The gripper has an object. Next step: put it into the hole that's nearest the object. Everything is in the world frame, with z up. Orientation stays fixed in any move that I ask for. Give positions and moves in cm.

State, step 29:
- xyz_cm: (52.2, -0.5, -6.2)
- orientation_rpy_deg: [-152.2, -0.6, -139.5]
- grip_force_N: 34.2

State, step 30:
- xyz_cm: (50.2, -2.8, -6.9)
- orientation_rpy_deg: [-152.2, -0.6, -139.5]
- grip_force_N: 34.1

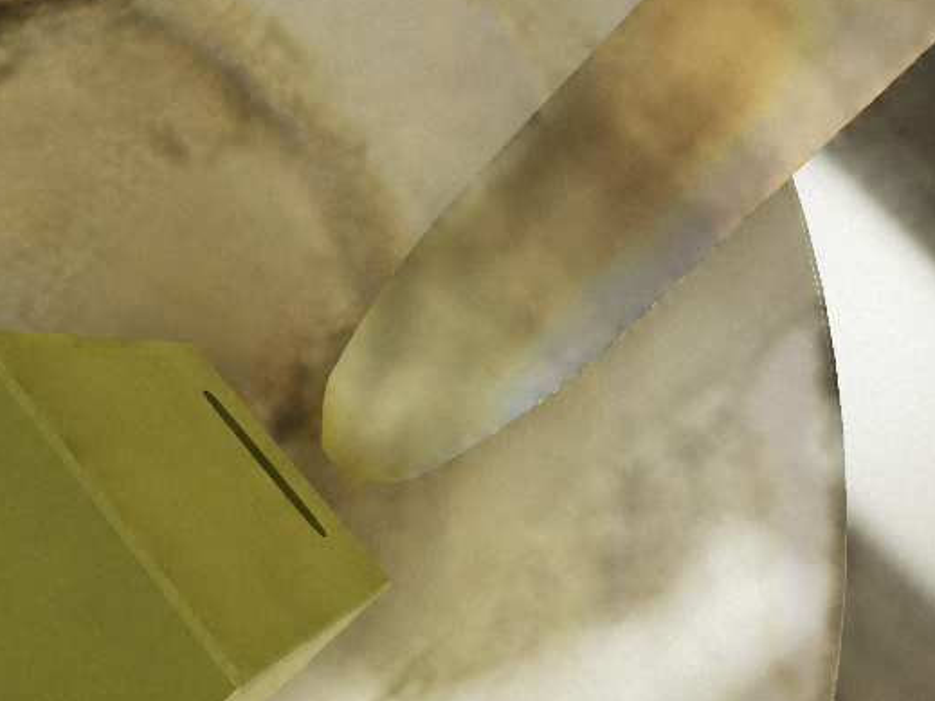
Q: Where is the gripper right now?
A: (50.2, -2.8, -6.9)

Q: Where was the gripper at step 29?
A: (52.2, -0.5, -6.2)

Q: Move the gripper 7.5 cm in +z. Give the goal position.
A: (50.2, -2.8, 0.6)
